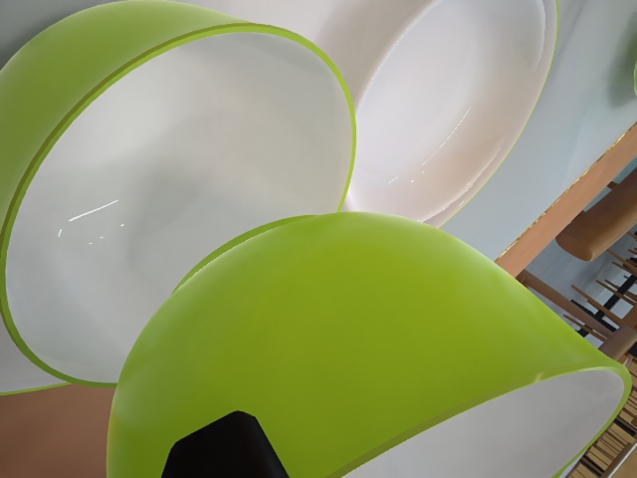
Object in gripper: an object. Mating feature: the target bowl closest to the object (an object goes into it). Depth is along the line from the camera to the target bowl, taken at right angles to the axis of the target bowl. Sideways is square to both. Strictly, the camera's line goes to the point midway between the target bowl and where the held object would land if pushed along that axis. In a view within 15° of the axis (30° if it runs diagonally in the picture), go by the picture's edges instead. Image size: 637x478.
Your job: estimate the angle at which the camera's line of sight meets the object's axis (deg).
58

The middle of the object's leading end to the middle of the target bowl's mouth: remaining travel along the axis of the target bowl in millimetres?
27 mm

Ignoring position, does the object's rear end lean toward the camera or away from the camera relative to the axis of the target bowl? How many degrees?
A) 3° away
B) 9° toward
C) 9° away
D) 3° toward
D

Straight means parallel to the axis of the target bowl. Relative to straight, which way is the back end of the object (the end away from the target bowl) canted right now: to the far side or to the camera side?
Camera side

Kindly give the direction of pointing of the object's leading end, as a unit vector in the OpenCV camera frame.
[-0.44, -0.69, 0.57]

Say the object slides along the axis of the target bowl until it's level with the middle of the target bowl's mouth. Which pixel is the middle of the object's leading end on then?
(211, 244)

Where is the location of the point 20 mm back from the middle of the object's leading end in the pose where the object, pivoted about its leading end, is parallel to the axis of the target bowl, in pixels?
(321, 346)

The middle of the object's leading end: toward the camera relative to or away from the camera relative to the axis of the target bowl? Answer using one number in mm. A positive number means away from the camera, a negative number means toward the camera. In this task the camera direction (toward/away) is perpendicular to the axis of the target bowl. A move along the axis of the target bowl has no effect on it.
6

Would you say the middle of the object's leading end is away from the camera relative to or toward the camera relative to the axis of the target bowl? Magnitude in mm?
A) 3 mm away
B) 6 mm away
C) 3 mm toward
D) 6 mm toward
B

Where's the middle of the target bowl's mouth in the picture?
(209, 226)

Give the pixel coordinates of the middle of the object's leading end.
(270, 299)

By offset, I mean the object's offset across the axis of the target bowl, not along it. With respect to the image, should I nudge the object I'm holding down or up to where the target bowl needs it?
up

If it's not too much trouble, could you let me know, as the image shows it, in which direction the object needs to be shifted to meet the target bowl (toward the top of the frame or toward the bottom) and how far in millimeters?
Toward the top of the frame, 3 mm

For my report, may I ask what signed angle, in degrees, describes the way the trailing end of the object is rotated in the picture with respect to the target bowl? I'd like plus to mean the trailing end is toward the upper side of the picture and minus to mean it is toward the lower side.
-16°

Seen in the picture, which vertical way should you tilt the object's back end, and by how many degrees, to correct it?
Up, 16°
